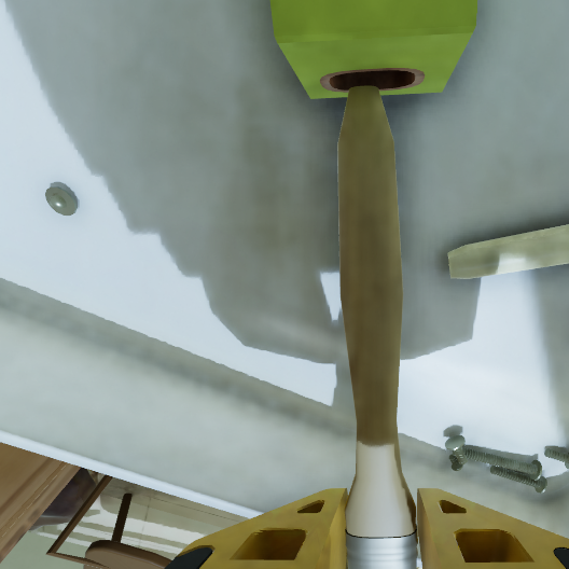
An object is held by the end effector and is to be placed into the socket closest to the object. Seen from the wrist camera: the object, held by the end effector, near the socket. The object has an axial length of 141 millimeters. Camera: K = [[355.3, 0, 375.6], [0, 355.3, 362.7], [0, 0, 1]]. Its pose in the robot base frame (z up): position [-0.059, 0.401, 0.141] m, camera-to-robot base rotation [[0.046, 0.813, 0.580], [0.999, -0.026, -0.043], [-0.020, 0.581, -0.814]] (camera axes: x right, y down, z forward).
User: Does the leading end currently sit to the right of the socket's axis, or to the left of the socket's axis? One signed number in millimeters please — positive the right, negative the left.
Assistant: -1.5
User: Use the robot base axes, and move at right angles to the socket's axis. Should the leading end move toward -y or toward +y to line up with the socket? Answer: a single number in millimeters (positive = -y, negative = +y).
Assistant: -1.4
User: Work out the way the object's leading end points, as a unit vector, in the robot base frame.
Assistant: [-0.96, 0.00, -0.29]
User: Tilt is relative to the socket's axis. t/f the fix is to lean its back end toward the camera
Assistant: false
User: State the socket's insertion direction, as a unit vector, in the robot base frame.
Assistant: [-0.98, 0.00, -0.22]
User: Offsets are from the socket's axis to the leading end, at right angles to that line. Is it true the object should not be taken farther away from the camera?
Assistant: No
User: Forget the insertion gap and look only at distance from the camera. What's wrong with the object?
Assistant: Too close to the camera.
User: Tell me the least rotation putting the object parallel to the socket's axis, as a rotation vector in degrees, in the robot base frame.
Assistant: [0, 4, 0]
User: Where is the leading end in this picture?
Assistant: [363, 90]
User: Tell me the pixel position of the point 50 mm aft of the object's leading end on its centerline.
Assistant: [374, 369]
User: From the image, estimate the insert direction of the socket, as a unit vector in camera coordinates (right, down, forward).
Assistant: [-0.04, -0.92, -0.39]
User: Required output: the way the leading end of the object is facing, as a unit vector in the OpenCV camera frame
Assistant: [-0.04, -0.95, -0.32]
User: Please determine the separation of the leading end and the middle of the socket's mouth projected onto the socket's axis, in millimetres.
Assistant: 2.0 mm
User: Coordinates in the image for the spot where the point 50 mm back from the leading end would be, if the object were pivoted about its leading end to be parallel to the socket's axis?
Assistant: [375, 363]
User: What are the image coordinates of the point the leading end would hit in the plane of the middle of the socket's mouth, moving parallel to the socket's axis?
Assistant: [363, 76]
